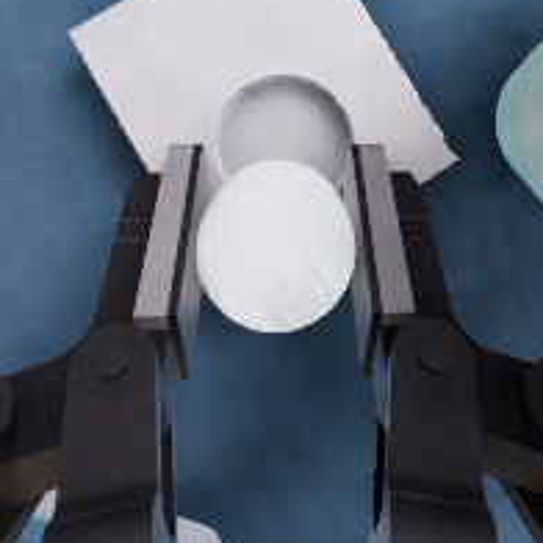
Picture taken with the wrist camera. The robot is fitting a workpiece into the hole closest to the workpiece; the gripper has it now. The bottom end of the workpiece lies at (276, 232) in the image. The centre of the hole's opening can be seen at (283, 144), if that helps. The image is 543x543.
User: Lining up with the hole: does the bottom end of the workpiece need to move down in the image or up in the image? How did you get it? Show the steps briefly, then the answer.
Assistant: Leading end at (276, 232), hole at (283, 144)
Gap along the axis ≈ 14.0 mm
Pushed straight in, it lands at (278, 221)
Its miss has a component of 76.1 px down in the image
Scale that way ≈ 4.3 px/mm
Offset = 76.1 / 4.3 = 17.7 mm
Final answer: up
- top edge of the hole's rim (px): (284, 74)
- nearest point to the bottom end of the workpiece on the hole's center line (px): (282, 148)
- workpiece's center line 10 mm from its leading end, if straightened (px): (275, 242)
